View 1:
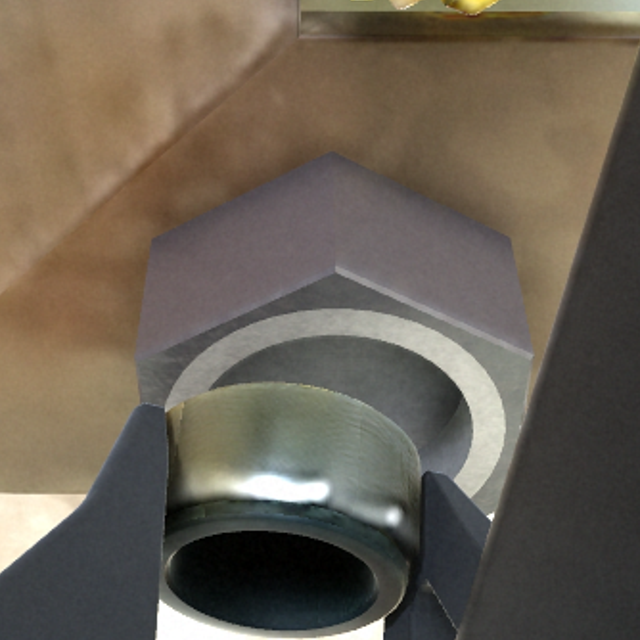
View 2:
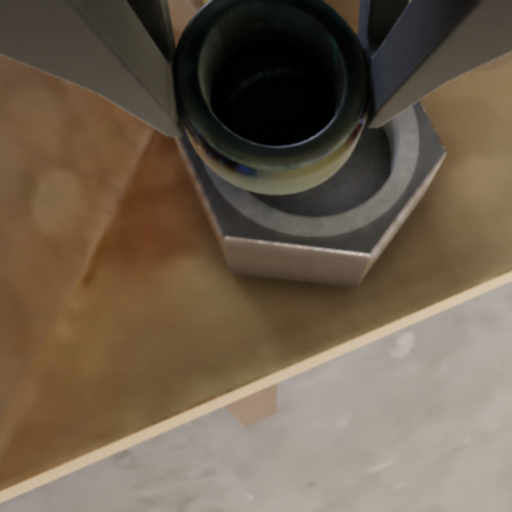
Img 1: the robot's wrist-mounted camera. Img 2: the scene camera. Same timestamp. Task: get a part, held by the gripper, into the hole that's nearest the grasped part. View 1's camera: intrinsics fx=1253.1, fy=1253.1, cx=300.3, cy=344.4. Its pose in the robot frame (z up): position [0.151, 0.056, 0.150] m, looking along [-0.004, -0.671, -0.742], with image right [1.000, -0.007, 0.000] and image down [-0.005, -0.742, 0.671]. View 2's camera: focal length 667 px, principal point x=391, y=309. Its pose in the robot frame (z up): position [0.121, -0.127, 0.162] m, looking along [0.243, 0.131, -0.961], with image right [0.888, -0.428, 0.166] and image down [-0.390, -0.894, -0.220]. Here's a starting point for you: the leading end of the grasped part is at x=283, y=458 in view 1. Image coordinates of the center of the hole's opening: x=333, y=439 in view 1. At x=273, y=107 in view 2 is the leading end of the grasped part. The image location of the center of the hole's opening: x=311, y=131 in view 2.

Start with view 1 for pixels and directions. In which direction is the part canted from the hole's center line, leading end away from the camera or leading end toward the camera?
toward
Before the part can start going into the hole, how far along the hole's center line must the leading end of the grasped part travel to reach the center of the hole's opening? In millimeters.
7.2 mm
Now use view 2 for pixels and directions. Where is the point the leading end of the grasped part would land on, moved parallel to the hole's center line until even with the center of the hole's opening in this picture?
x=274, y=125
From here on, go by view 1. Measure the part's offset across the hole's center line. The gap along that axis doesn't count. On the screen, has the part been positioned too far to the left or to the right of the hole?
It has been positioned too far to the left.
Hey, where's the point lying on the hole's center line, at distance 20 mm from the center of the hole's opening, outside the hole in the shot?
x=336, y=556
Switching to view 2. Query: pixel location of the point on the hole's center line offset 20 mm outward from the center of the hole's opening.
x=316, y=79
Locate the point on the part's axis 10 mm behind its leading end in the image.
x=273, y=89
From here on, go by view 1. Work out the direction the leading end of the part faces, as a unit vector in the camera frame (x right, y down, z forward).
[0.07, -0.79, 0.61]
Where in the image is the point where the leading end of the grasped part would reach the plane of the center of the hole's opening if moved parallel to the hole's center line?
x=284, y=418
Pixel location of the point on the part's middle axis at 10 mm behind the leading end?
x=277, y=526
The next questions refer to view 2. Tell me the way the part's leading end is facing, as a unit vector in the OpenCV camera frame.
[-0.17, 0.03, 0.98]
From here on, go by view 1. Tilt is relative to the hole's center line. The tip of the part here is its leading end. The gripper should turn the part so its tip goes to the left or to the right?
So the tip goes to the left.
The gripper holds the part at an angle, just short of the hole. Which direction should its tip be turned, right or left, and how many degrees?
Left, 4.3 degrees
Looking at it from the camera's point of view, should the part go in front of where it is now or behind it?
behind
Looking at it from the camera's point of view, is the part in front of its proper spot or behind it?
front
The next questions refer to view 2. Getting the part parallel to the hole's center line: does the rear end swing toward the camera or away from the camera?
away
